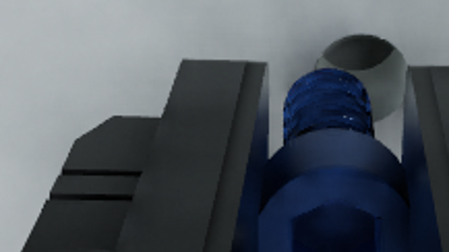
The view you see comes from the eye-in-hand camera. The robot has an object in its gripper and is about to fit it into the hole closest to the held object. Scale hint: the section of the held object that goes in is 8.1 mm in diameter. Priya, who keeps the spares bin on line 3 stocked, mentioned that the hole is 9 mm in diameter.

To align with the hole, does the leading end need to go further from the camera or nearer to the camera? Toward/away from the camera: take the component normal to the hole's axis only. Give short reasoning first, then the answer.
Leading end at [327, 106], hole at [361, 79]
Gap along the axis ≈ 2.3 mm
Pushed straight in, it lands at [326, 97]
Its miss has a component of 14.8 px further from the camera
Scale that way ≈ 9.74 px/mm
Offset = 14.8 / 9.74 = 1.5 mm
So: Nearer
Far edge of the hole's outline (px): [364, 123]
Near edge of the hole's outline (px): [358, 35]
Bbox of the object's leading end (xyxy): [283, 65, 371, 146]
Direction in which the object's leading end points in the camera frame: [-0.10, -0.32, 0.94]
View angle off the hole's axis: 21°
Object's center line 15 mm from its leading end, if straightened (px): [330, 173]
